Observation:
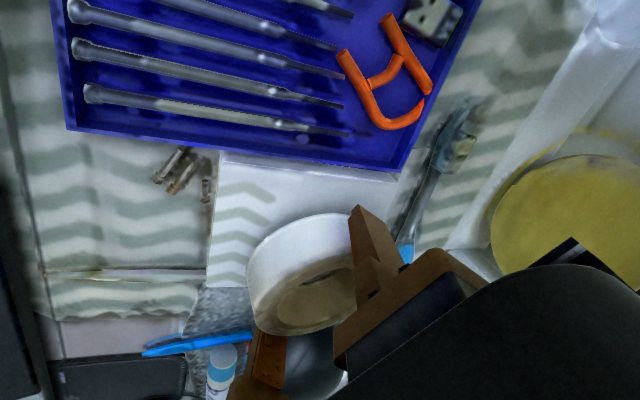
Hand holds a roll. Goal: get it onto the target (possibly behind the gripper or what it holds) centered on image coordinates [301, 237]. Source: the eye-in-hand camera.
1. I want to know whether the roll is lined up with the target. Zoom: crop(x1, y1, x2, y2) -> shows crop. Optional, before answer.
crop(130, 60, 470, 400)
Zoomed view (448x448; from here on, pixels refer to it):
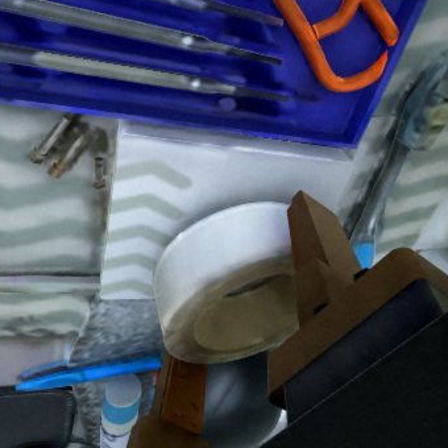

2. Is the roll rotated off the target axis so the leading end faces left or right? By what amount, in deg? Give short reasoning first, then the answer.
Leading end at (236, 262)
10 mm back along its center line: (246, 288)
If it were straight, that would be at (244, 285)
The difference has a component of 1.7 px right
At about 3.34 px/mm, that's 1.7 / 3.34 = 0.5 mm
Its tail end leans asin(0.5 / 10) = 3° that way, so its leading end points left
=> 3° left

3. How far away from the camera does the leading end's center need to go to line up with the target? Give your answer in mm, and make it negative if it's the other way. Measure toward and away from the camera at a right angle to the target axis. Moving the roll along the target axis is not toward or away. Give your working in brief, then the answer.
Leading end at (236, 262), target at (225, 233)
Gap along the axis ≈ 11.5 mm
Pushed straight on, it lands at (228, 238)
Its miss has a component of 5.6 px farther from the camera
Scale that way ≈ 2.15 px/mm
Offset = 5.6 / 2.15 = 2.6 mm
=> -2.6

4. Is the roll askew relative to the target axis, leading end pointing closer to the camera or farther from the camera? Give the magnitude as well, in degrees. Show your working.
Leading end at (236, 262)
10 mm back along its center line: (246, 288)
If it were straight, that would be at (244, 285)
The difference has a component of 3.6 px farther from the camera
At about 2.16 px/mm, that's 3.6 / 2.16 = 1.7 mm
Its tail end leans asin(1.7 / 10) = 10° that way, so its leading end points closer to the camera
=> 10° closer
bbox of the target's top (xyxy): [98, 132, 358, 301]
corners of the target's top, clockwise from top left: (118, 132), (358, 163), (294, 297), (98, 301)
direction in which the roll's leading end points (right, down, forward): [-0.33, -0.66, 0.67]
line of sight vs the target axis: 43°
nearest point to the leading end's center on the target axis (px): (233, 257)
